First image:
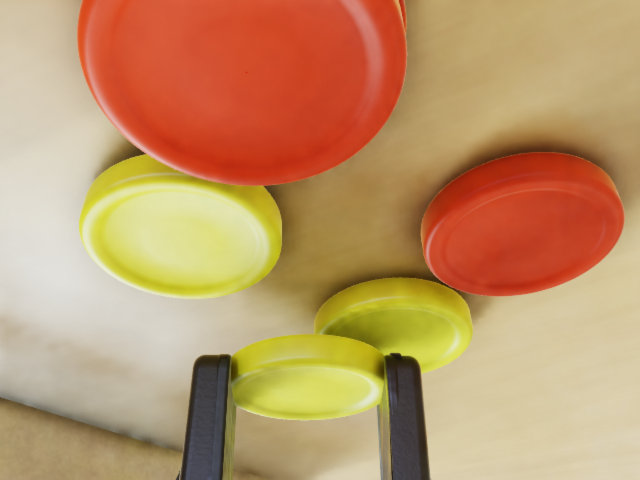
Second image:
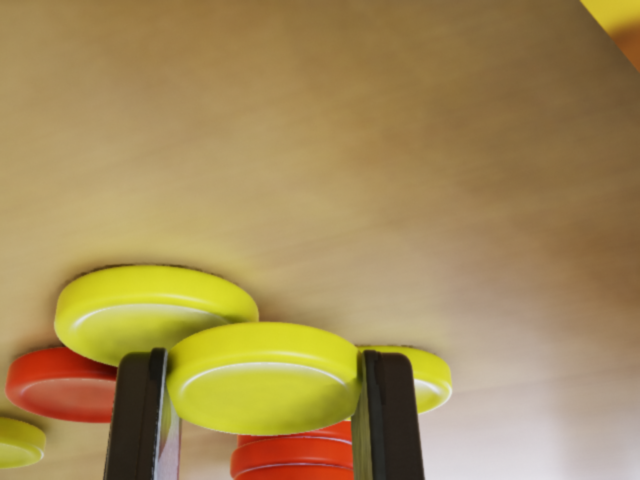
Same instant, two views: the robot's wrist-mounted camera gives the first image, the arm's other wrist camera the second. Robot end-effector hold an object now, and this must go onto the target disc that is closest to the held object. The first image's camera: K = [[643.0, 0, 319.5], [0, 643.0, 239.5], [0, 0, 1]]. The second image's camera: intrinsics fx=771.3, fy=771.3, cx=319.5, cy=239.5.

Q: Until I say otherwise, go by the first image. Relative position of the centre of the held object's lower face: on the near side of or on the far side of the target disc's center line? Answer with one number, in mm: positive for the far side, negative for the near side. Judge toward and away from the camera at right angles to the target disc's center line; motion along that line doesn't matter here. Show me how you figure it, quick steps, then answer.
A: The first image: leading end at (307, 367), target disc at (393, 344)
The second image: leading end at (265, 366), target disc at (157, 340)
Let g be the gap along the axis, d the offset away from the first image's camera, and s the offset to the right in the first image
s ≈ -17.2 mm
In the first image it looks 2.9 mm out along the axis: 0.88 g + 0.48 d + 0.04 s = 2.9
In the second image it looks 3.1 mm out along the axis: 0.93 g - 0.35 d + 0.09 s = 3.1
Solving: g = 4.6 mm, d = -1.0 mm
Answer: -1.0

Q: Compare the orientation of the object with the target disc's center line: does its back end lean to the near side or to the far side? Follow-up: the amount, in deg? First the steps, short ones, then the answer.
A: If it were straight, the object would be seen about 63° from end-on
It's seen about 68° from end-on
Its back end leans 68 - 63 = 5° to the far side, so its leading end points to the near side
Answer: 5° to the far side

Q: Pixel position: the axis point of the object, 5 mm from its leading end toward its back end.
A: (308, 391)

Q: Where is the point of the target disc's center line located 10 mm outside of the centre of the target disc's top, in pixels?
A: (398, 390)

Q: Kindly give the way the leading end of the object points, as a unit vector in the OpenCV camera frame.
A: [-0.02, -0.83, 0.55]

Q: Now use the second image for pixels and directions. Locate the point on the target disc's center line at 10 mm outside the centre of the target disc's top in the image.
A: (152, 401)

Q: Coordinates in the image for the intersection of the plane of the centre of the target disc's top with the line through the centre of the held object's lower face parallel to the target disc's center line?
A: (266, 339)

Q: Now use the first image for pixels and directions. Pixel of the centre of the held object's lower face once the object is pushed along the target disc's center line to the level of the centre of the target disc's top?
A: (307, 345)
